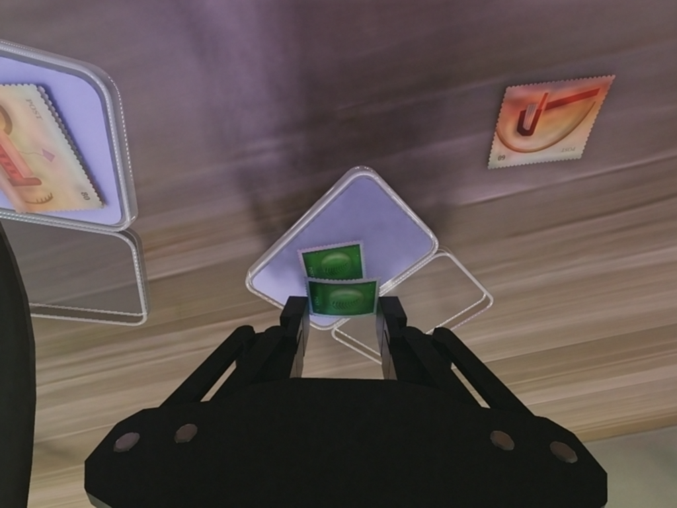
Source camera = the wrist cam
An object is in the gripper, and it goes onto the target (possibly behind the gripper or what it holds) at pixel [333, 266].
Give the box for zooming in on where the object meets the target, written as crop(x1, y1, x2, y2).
crop(250, 230, 390, 370)
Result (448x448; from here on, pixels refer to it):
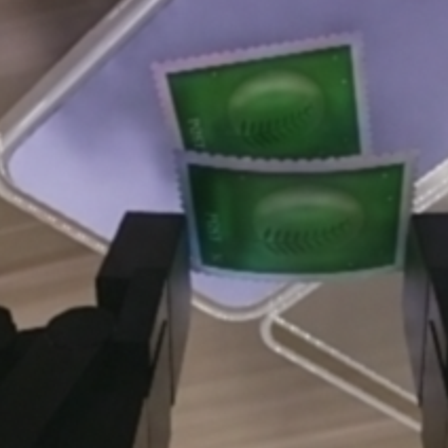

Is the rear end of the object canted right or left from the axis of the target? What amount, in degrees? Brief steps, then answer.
Leading end at (297, 212)
10 mm back along its center line: (296, 277)
If it were straight, that would be at (305, 271)
The difference has a component of 9.3 px left
At about 8.25 px/mm, that's 9.3 / 8.25 = 1.1 mm
Its rear end leans asin(1.1 / 10) = 6° that way, so its leading end points right
So: Left, 6 degrees

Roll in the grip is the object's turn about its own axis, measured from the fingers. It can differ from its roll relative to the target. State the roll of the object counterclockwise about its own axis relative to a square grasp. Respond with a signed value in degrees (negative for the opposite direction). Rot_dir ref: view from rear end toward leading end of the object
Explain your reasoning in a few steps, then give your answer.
Across its leading end, its midline runs from (181, 212) to (413, 211)
Square in the fingers, that would run from (181, 211) to (413, 212)
So it's rolled about 1° counterclockwise
So: 1

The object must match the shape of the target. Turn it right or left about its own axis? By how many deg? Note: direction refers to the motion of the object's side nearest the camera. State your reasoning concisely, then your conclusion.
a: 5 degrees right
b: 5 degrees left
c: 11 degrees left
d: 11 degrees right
Across its leading end, its midline runs from (181, 212) to (413, 211)
Matched to the target, that would run from (183, 219) to (413, 204)
So it's rolled about 5° right
So: b

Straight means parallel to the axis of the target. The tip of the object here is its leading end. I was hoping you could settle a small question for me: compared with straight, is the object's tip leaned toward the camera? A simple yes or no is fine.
Yes

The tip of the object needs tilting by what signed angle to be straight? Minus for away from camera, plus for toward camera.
-6°
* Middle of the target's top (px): (268, 115)
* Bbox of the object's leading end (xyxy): [171, 144, 420, 270]
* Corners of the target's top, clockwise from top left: (149, 62), (363, 29), (374, 162), (183, 192)
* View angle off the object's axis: 51 degrees

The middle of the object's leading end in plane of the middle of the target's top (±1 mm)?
No
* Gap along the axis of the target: 20.3 mm
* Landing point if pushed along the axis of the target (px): (283, 114)
